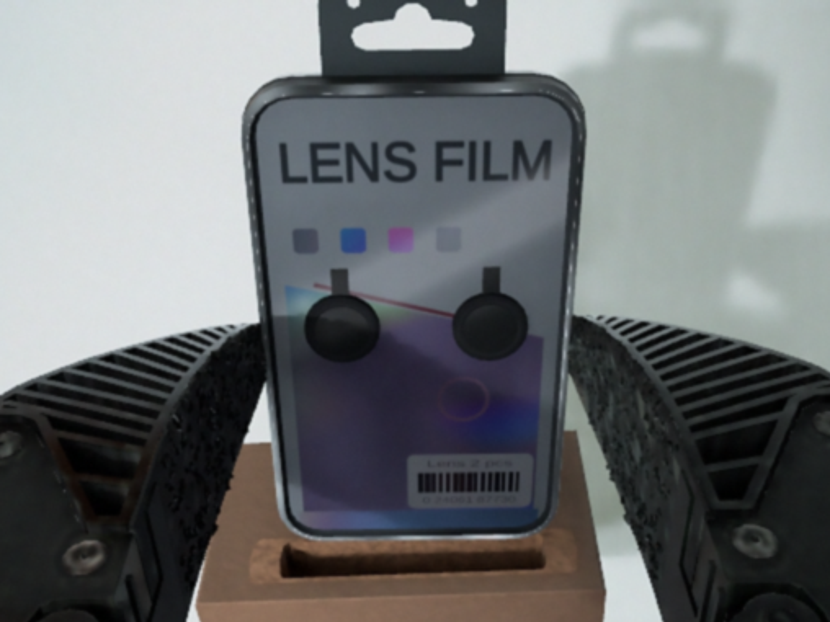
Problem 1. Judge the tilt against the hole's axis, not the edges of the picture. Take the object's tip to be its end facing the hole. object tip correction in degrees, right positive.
3.3
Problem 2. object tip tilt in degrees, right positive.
-3.3
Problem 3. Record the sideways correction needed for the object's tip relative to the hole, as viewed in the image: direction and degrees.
Right, 3.3°
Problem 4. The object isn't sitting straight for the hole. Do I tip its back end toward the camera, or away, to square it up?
Toward
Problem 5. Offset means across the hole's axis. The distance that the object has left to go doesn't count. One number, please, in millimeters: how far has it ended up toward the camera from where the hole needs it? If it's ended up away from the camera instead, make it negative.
+2.8 mm
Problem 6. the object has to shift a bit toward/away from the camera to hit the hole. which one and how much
away, 2.8 mm
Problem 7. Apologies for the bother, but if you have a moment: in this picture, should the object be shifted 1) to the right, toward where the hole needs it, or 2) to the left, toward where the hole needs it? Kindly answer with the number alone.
2
